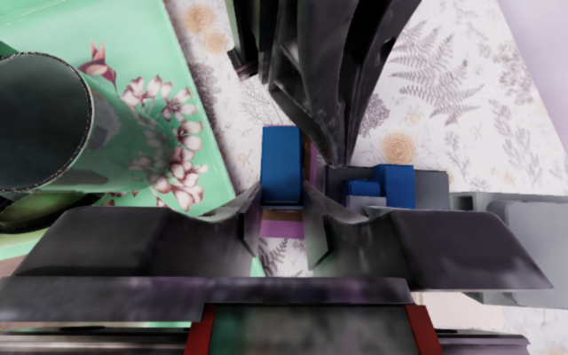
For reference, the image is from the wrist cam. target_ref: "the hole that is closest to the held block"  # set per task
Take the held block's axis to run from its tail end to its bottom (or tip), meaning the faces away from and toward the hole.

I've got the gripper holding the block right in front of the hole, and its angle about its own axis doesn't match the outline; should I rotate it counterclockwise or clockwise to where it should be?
Rotate it 2° clockwise.

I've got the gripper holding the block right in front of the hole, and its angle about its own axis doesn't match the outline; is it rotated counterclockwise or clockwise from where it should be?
It's rotated 2° counterclockwise from where it should be.

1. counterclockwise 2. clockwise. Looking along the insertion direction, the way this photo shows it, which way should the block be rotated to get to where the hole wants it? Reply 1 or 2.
2

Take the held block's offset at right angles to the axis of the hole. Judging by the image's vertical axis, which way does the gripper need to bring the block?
Down

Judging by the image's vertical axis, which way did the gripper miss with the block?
Up

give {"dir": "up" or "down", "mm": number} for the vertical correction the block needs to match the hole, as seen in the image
{"dir": "down", "mm": 1}

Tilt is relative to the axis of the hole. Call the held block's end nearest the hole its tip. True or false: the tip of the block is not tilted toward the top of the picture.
True

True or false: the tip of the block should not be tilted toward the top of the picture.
False

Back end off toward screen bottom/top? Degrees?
Toward screen top, 10°

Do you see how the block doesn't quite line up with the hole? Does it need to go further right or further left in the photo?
It needs to go further right.

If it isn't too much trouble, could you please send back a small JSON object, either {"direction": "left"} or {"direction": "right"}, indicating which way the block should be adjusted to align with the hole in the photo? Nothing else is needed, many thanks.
{"direction": "right"}

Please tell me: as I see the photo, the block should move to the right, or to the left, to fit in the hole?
To the right
